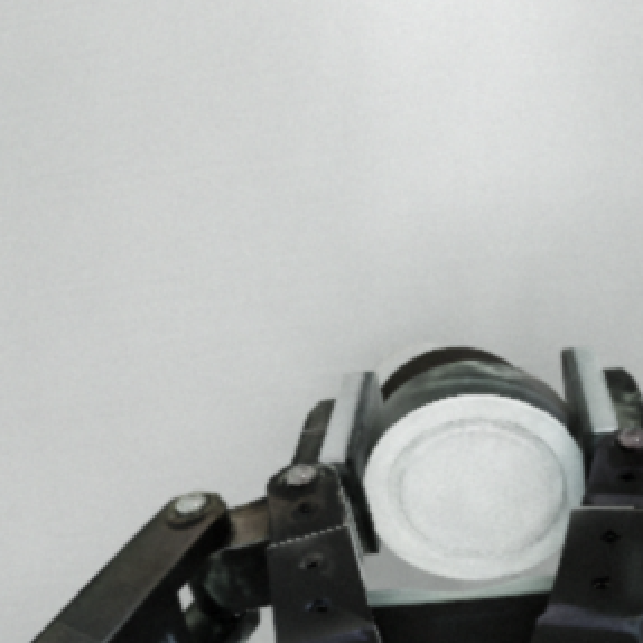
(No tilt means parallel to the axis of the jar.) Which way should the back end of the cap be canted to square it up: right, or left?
It should be canted right.
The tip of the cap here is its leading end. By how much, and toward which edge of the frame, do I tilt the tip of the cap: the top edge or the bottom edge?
26° toward the bottom edge
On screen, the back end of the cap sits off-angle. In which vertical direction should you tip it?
Up
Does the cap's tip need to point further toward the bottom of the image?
Yes
